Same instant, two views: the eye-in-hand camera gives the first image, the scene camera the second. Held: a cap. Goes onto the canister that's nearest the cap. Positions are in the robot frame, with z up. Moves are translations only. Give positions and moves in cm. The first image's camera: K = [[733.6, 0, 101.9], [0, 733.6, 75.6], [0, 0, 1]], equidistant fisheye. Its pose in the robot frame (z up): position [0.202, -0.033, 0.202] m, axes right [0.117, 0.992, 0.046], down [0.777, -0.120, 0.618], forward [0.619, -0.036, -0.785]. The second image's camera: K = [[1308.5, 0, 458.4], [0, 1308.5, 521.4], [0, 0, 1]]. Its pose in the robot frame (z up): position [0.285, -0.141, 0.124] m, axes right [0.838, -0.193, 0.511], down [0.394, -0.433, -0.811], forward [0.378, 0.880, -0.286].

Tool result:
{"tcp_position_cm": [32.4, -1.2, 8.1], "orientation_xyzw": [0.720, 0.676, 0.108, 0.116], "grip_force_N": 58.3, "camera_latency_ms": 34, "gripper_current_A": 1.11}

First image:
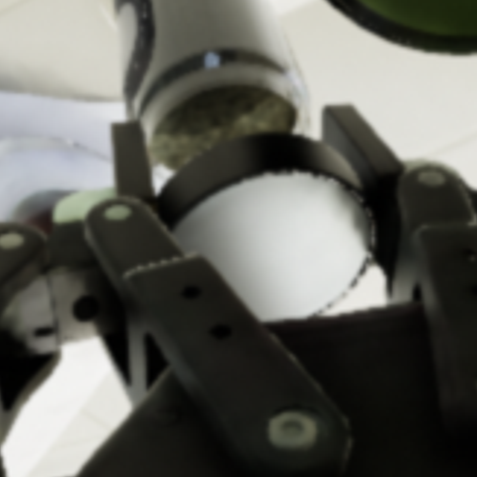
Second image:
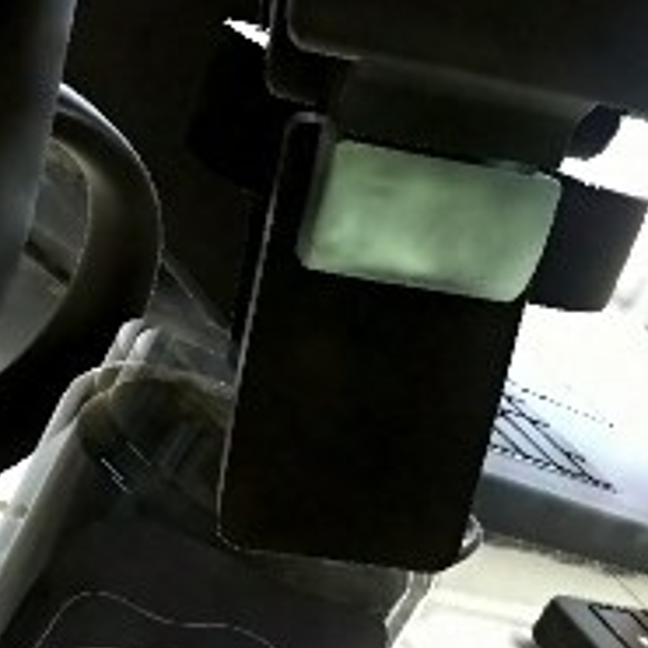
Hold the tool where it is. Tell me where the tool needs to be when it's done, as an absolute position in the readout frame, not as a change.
[32.4, -1.2, 8.1]

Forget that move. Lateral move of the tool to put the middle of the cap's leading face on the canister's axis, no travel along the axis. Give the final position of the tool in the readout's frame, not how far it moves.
[32.4, -1.4, 8.1]

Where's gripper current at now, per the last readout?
1.11 A
